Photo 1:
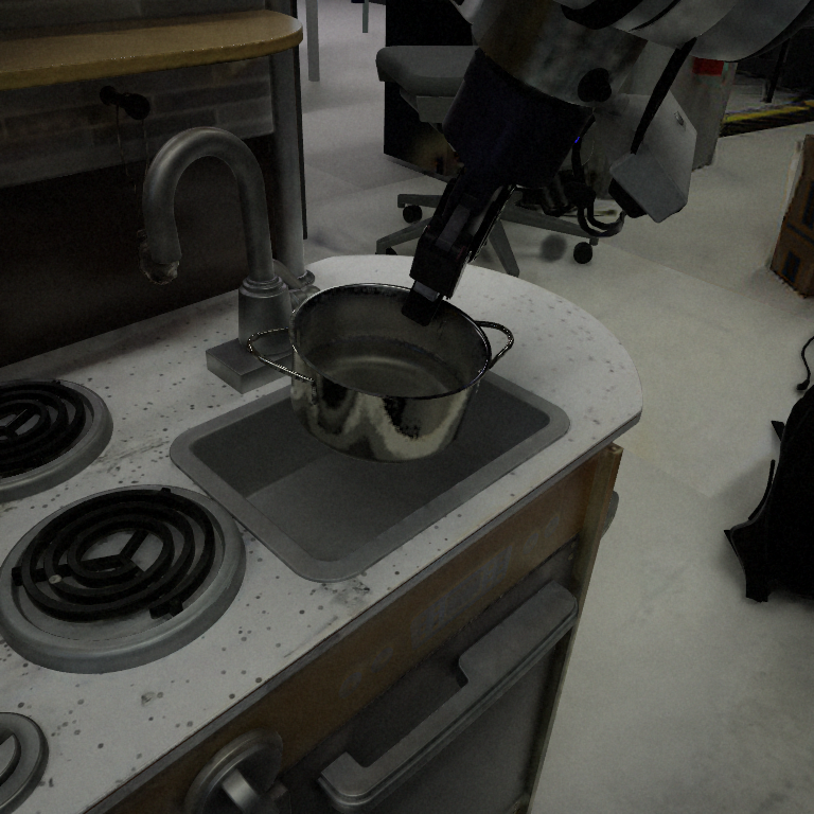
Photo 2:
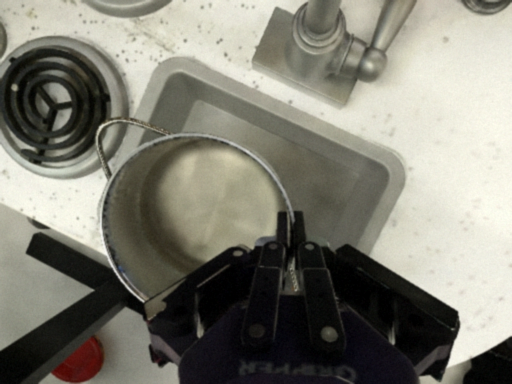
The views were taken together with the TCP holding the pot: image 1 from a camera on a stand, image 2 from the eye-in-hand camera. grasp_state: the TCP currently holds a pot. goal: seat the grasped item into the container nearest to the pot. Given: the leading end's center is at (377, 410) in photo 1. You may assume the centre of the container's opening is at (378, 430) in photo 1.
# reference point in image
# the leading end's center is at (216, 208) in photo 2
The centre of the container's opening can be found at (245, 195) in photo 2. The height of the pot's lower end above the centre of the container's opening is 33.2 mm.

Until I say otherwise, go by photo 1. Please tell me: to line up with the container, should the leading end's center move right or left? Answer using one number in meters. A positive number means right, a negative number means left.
0.0003
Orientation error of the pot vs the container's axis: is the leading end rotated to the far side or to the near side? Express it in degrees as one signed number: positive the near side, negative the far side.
-4.4
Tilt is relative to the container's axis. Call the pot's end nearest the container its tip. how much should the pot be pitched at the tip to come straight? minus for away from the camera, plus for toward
+4.4°
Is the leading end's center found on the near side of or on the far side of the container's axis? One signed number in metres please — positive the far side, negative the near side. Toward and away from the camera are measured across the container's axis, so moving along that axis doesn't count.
-0.0219
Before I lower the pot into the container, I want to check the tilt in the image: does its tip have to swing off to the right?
Yes
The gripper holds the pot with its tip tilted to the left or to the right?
The tip is tilted to the left.
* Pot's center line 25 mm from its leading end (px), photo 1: (383, 381)
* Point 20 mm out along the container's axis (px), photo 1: (378, 408)
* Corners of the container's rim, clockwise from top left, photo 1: (182, 444), (411, 340), (558, 417), (326, 568)
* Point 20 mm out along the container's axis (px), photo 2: (243, 197)
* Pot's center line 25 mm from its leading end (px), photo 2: (209, 217)
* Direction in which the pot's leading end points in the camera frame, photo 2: [0.10, -0.22, 0.97]
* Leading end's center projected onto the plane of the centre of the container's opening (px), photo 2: (224, 203)
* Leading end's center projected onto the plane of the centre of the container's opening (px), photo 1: (377, 449)
